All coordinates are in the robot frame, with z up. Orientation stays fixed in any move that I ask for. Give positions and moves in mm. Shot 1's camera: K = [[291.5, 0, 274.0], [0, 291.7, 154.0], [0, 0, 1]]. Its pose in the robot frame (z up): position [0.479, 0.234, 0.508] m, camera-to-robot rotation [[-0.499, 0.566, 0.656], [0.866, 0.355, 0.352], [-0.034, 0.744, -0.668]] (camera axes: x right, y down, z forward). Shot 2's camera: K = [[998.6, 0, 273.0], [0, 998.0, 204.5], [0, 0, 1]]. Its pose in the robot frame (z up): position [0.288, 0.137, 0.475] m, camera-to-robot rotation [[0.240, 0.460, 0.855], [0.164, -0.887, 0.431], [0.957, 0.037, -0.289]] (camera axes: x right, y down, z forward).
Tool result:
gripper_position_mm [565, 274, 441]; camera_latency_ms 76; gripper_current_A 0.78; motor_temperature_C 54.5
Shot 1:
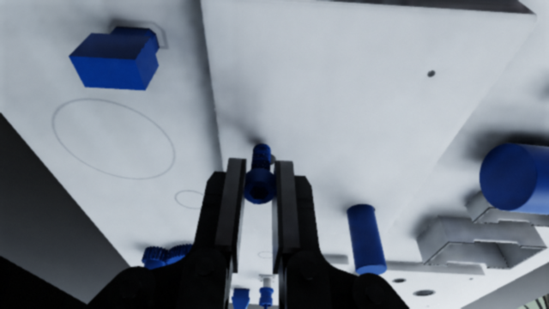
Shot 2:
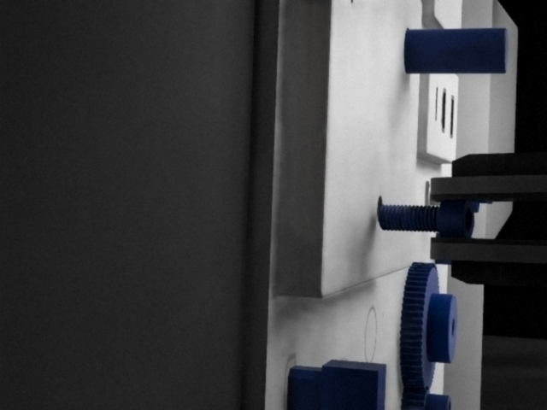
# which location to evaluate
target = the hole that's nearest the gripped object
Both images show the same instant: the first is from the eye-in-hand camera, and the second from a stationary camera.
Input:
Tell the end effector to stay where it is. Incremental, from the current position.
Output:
[0, 0, 0]
